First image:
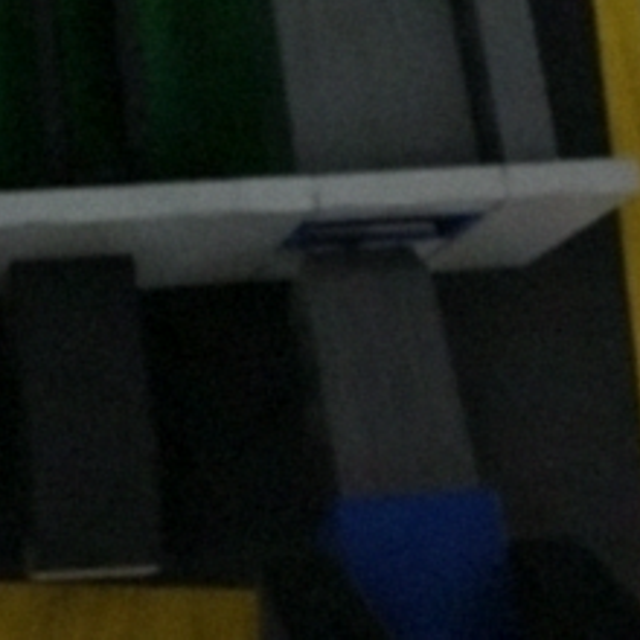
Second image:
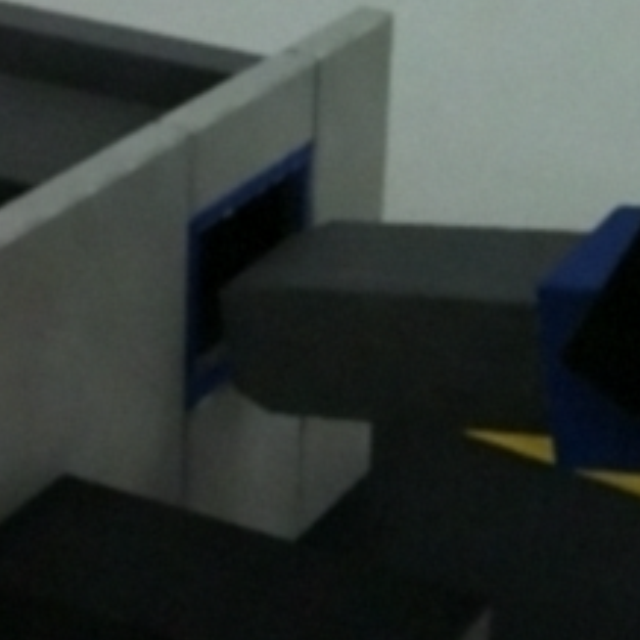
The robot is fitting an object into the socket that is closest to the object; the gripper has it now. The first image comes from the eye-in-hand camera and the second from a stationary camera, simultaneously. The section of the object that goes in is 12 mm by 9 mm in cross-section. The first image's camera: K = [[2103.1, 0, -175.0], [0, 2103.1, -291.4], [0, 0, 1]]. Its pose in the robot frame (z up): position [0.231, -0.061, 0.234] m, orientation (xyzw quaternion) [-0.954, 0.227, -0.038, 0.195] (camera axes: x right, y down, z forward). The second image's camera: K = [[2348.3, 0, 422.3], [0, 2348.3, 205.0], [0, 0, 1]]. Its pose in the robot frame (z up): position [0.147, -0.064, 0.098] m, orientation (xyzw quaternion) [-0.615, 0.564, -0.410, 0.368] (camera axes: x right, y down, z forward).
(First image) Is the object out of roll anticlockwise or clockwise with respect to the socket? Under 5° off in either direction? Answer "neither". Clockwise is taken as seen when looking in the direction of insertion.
neither
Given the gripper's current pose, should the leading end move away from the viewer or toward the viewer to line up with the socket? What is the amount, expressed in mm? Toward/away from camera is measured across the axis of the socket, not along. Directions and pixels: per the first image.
0.4 mm toward
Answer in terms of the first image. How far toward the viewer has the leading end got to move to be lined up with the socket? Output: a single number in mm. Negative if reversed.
0.4
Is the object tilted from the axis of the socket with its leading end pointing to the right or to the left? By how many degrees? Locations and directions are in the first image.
2.5° left
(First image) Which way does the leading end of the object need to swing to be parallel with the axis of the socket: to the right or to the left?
Right
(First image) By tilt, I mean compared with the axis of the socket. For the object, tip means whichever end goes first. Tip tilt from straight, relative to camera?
10.2° away from the camera.
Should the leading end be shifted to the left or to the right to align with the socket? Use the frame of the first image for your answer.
Right
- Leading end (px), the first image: (351, 259)
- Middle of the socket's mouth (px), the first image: (380, 230)
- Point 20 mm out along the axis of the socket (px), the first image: (417, 453)
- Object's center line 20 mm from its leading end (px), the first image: (395, 476)
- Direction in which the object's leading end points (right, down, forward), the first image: [-0.05, -0.81, 0.58]
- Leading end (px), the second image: (261, 312)
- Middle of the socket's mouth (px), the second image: (251, 273)
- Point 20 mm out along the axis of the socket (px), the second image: (525, 342)
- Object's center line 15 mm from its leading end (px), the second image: (467, 325)
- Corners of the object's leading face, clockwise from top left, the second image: (210, 287), (291, 226), (307, 335), (229, 401)
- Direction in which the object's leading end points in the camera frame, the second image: [-0.90, -0.04, 0.43]
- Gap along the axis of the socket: 2.4 mm
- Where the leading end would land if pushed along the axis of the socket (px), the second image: (229, 304)
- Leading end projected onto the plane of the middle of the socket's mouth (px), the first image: (347, 234)
